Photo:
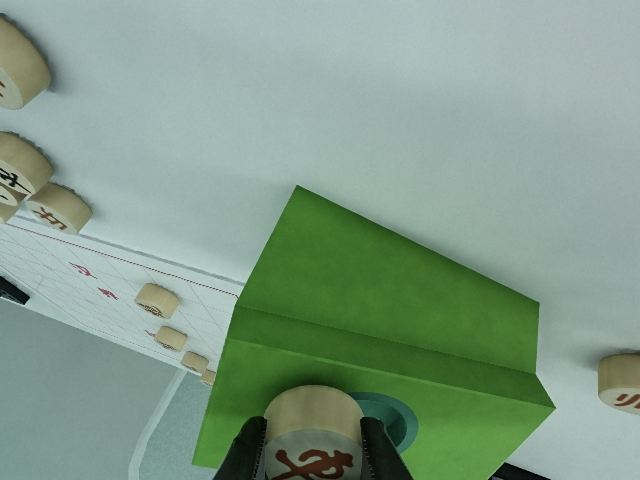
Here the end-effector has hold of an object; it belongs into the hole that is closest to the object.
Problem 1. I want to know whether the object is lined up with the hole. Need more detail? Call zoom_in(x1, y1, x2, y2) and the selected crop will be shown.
zoom_in(150, 150, 480, 480)
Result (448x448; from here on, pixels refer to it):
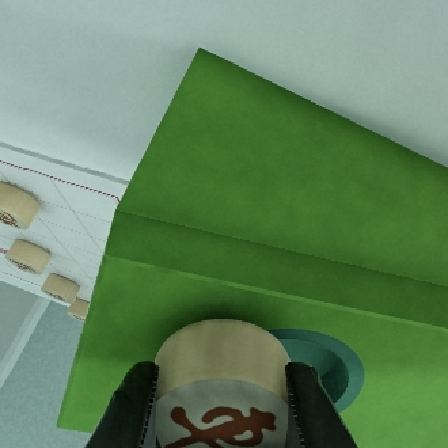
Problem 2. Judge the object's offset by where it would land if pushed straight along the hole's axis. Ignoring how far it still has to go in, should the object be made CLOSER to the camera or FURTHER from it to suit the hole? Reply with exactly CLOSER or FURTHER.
FURTHER
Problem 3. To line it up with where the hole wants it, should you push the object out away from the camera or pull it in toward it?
Push out
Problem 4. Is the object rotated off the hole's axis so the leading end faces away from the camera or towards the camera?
away
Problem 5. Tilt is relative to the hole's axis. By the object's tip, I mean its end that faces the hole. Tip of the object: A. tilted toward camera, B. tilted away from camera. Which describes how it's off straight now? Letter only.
B
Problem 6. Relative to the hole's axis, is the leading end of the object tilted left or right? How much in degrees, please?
right, 1°
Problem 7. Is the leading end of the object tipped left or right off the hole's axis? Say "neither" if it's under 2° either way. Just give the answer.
neither
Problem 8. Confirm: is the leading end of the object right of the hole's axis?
no
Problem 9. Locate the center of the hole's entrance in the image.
(280, 383)
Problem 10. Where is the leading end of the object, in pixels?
(222, 365)
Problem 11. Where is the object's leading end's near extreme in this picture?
(218, 315)
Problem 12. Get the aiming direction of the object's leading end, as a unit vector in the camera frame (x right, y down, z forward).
[0.01, -0.44, 0.90]
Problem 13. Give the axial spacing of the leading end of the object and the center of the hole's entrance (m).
0.004 m
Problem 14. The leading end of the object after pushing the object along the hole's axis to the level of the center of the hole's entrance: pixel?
(222, 344)
